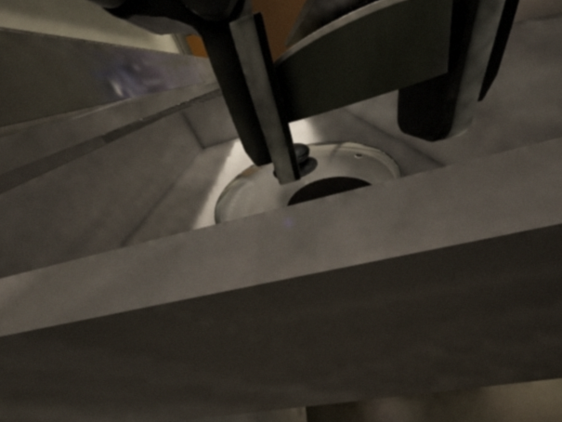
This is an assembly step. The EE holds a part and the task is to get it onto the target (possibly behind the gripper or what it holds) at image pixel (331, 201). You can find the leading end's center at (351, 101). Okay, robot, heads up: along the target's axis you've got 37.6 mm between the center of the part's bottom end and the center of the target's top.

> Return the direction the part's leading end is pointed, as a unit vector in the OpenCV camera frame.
[0.28, 0.86, 0.41]
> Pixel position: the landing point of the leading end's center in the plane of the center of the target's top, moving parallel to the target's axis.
(355, 204)
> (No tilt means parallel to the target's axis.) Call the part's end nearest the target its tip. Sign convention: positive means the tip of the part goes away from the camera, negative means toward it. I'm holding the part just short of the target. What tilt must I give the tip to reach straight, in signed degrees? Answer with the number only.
11
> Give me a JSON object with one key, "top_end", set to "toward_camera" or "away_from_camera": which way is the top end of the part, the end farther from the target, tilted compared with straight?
{"top_end": "away_from_camera"}
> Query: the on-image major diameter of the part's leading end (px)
172
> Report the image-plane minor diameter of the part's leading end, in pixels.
4
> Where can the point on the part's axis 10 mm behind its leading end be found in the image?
(346, 59)
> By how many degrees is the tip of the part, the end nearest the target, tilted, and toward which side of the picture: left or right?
4° to the right
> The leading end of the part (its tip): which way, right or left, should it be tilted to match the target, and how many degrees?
Left, 4°
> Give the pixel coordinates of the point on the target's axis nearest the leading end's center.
(317, 107)
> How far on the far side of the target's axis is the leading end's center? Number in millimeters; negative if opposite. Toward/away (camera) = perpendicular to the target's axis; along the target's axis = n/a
-3
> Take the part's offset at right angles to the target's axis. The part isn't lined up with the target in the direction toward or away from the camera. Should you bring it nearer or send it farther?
Farther
